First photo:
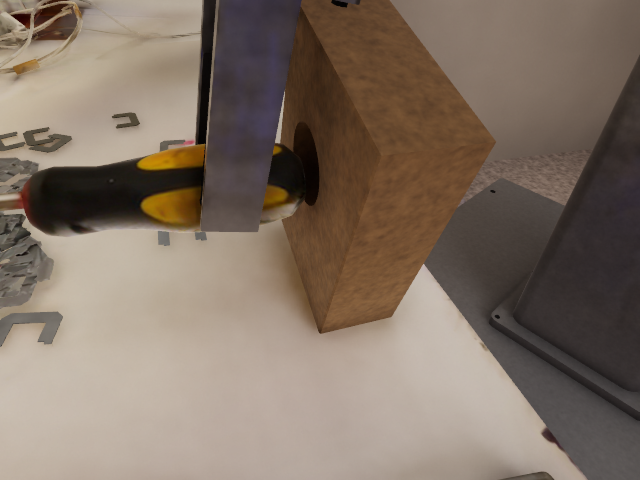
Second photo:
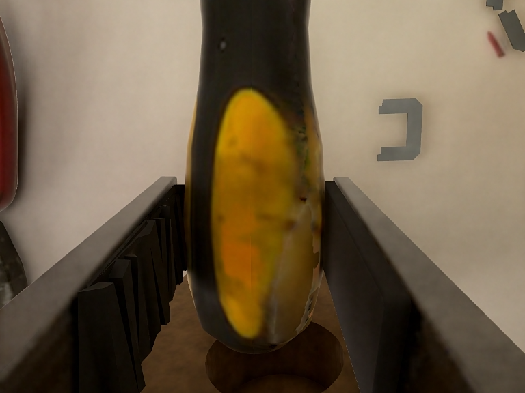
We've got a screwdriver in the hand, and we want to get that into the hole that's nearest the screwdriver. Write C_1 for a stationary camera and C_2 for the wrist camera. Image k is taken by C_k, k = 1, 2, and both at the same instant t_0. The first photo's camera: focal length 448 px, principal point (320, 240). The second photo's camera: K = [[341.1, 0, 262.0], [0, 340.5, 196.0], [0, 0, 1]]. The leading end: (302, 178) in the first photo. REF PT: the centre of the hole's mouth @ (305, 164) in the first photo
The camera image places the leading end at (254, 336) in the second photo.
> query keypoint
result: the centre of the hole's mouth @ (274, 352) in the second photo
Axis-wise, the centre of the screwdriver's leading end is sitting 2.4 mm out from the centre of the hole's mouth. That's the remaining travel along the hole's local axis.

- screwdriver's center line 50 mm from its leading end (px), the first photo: (173, 191)
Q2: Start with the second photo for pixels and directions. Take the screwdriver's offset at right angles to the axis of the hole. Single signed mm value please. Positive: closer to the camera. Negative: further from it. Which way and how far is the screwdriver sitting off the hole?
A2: -3.9
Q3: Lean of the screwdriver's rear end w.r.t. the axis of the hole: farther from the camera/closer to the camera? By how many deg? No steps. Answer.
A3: farther, 1°
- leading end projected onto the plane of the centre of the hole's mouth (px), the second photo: (255, 344)
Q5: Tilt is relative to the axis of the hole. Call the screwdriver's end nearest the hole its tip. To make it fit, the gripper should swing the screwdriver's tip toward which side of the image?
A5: Right
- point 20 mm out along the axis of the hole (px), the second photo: (269, 278)
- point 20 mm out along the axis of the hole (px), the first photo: (257, 170)
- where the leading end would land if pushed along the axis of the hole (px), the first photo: (308, 178)
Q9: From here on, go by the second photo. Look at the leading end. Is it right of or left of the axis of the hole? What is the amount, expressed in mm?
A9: left, 4.7 mm
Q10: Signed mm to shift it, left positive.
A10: -4.7 mm
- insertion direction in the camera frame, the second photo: [0.07, 0.98, 0.18]
